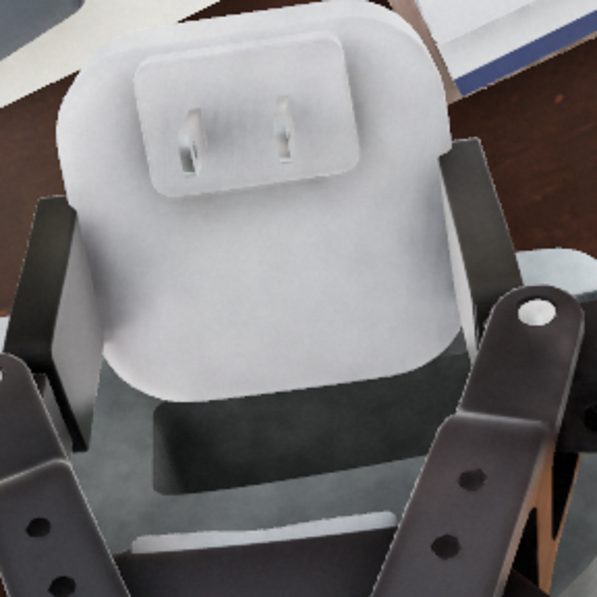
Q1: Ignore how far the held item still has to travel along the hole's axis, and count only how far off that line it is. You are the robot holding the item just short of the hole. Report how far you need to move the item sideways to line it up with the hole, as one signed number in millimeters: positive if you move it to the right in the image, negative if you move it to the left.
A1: +3.8 mm
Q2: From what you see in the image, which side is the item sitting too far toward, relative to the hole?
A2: The left
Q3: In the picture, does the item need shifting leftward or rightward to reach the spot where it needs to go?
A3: It needs shifting rightward.
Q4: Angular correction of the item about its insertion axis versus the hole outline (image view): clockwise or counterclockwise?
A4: counterclockwise
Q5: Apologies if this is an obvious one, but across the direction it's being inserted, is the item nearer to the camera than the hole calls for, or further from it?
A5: further
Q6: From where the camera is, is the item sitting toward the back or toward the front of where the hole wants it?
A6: back
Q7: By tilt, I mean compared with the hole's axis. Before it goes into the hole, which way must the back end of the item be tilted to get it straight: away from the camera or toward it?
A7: The back end must be tilted 13.7° toward the camera.
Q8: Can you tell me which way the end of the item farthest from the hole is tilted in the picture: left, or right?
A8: Right
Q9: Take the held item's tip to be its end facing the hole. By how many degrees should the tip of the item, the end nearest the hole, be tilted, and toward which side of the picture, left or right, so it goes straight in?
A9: 2.6° to the right
